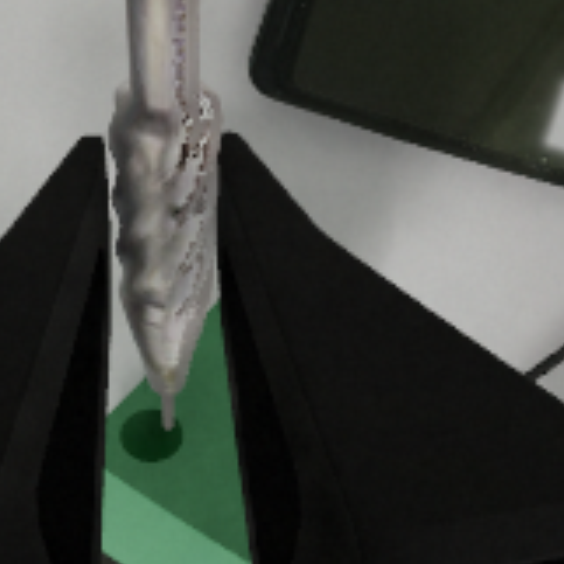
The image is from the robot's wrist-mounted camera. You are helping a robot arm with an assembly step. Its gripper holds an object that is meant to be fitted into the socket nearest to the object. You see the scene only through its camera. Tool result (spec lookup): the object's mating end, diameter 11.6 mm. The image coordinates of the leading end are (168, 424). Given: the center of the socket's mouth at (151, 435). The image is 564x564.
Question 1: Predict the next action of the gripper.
Swing the object's rear end 4 degrees to the far side, pivoting on its leading end. Move the object 3.4 mm left and 4.7 mm to the far side. Then slide it straight in.
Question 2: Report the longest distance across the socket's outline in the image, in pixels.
63
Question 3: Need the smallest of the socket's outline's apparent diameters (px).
53
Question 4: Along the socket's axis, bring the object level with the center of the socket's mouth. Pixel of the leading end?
(169, 454)
